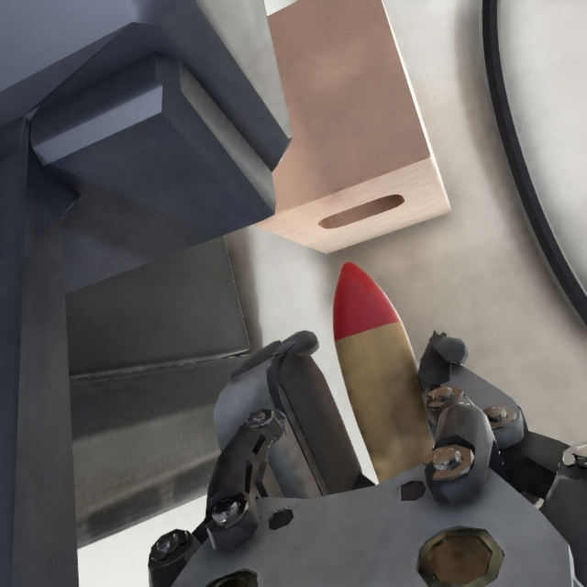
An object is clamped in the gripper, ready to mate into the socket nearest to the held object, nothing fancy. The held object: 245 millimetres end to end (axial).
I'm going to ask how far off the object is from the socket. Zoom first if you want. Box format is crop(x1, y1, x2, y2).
crop(200, 100, 550, 450)
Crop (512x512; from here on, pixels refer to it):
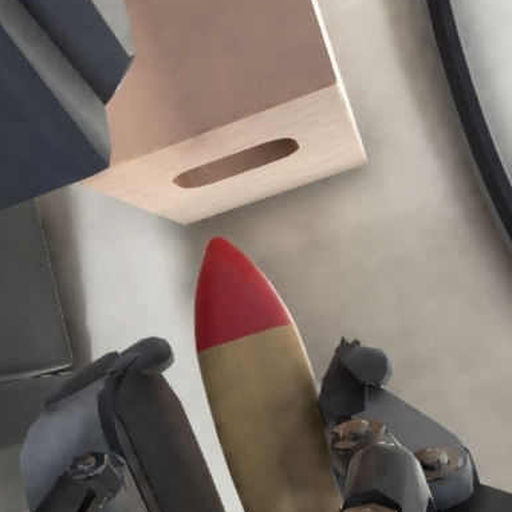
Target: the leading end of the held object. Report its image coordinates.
(215, 238)
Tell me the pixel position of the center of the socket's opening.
(235, 164)
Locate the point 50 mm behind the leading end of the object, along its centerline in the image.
(278, 448)
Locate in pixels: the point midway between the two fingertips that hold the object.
(267, 407)
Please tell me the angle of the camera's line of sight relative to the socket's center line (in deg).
76 degrees
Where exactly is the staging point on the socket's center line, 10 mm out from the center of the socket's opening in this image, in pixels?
(247, 205)
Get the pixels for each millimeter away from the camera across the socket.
1.0
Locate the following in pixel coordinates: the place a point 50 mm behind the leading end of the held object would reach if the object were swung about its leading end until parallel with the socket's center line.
(275, 448)
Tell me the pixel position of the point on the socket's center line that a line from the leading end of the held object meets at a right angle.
(254, 225)
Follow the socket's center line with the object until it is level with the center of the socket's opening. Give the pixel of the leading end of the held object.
(198, 178)
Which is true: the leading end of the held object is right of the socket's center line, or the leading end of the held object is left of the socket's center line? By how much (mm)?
Left, 9 mm
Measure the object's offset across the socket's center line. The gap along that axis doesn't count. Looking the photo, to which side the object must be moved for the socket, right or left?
Right
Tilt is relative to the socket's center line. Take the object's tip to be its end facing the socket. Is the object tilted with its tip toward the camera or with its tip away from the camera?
It's tilted 5° with its tip away from the camera.
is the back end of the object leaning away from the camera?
no
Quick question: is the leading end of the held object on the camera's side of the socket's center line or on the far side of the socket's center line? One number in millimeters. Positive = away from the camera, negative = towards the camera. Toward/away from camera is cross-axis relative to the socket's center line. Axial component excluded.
+2
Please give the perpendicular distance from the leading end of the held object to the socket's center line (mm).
10 mm
